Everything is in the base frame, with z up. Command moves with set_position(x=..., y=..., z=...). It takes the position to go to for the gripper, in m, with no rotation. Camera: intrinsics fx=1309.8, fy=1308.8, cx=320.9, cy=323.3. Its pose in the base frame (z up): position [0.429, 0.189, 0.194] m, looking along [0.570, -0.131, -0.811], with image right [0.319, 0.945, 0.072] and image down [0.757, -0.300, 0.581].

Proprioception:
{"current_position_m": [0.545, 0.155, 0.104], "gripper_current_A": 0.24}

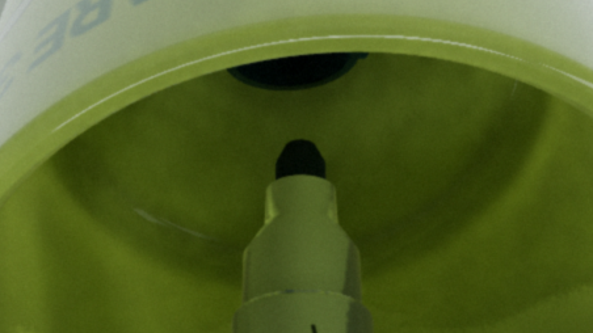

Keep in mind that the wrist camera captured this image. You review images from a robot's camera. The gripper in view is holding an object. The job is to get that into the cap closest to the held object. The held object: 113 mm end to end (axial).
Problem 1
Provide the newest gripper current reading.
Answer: 0.24 A
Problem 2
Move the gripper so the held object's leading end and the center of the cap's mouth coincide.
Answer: set_position(x=0.536, y=0.157, z=0.097)
